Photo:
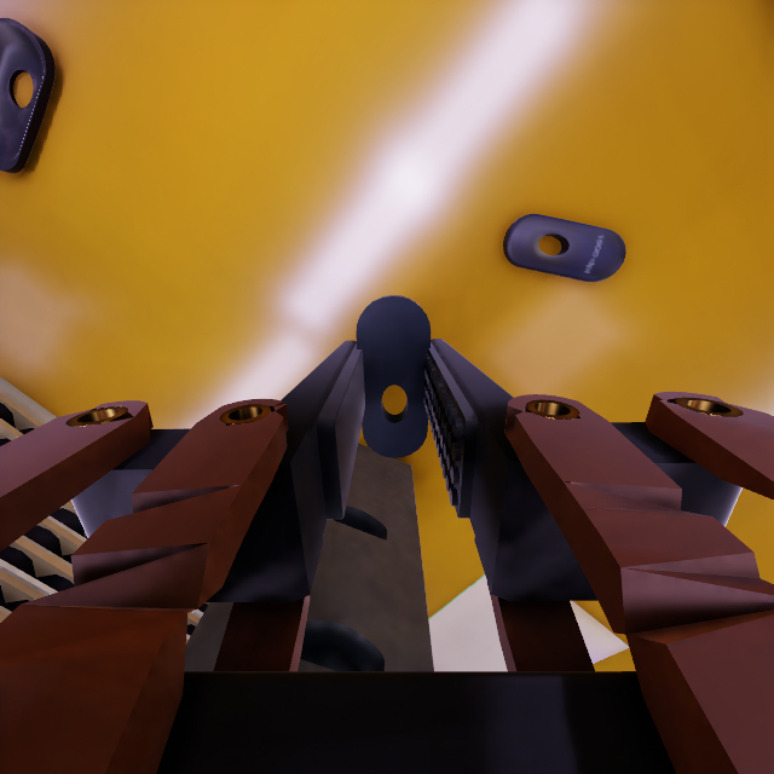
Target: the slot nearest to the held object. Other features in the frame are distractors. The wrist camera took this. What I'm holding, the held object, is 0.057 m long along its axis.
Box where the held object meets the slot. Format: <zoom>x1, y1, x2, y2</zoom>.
<zoom>240, 230, 610, 600</zoom>
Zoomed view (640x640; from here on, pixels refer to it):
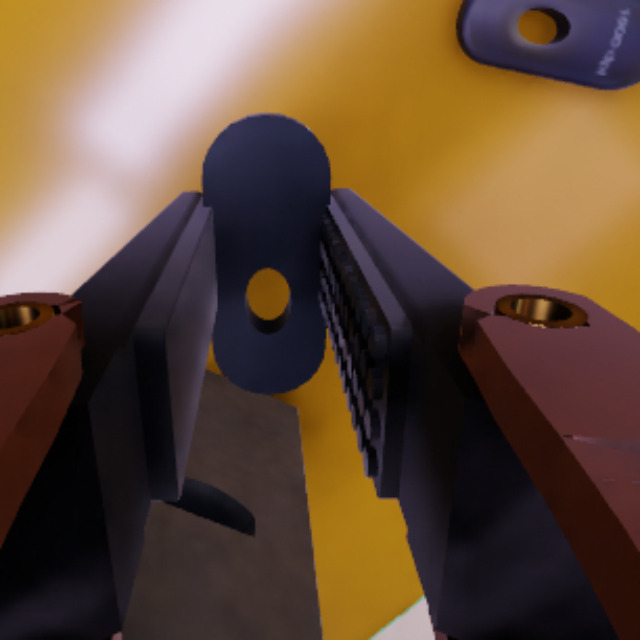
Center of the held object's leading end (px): [269, 387]
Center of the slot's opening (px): [203, 499]
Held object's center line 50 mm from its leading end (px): [266, 152]
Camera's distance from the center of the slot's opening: 13.9 cm
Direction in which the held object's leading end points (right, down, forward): [0.02, 0.93, 0.36]
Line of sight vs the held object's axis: 56 degrees
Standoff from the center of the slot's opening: 36 mm
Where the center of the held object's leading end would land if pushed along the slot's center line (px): [203, 506]
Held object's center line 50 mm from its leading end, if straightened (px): [385, 177]

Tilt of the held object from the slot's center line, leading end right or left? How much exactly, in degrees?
Right, 25 degrees

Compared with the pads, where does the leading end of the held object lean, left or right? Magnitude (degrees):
0 degrees

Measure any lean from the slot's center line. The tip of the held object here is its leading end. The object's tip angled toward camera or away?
away

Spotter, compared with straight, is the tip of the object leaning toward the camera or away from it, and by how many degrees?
Away from the camera, 10°
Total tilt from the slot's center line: 27 degrees
